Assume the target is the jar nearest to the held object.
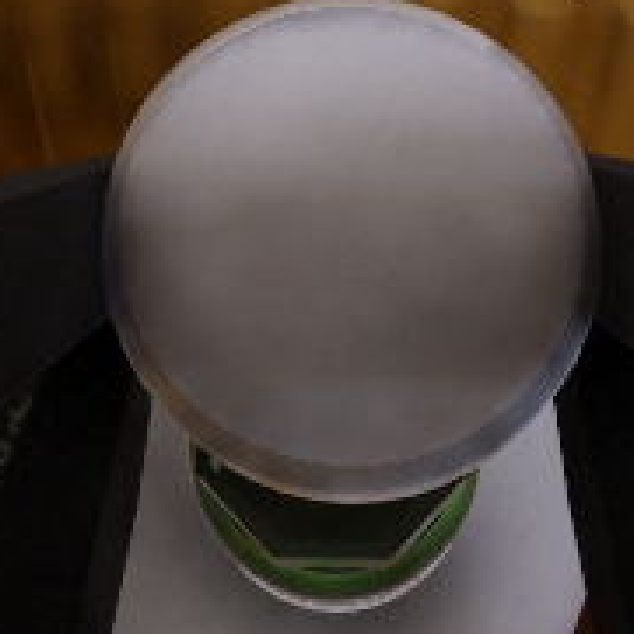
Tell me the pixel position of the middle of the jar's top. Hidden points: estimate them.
(332, 416)
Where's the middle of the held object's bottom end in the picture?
(349, 255)
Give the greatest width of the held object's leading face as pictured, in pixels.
464 px
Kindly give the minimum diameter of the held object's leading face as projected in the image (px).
457 px
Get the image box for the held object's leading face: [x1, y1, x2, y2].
[119, 44, 583, 501]
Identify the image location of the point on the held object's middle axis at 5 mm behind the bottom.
(349, 236)
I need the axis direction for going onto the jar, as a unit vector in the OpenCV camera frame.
[0.04, 0.51, 0.86]
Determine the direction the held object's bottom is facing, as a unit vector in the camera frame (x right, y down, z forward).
[0.03, 0.40, 0.92]
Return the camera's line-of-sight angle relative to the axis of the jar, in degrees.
14°
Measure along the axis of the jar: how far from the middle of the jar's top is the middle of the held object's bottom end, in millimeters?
Hard to tell when looking along the axis: probably 28 to 41 mm. A look from the side would help.
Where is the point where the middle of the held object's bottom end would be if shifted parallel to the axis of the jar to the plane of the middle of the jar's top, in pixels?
(352, 391)
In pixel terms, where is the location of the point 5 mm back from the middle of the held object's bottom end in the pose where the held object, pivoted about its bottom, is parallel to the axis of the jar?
(348, 227)
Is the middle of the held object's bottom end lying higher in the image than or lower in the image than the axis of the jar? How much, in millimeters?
Higher, 2.3 mm
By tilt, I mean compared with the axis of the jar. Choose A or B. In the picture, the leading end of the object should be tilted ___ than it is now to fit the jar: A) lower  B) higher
A
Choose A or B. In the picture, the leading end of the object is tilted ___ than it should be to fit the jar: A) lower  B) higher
B
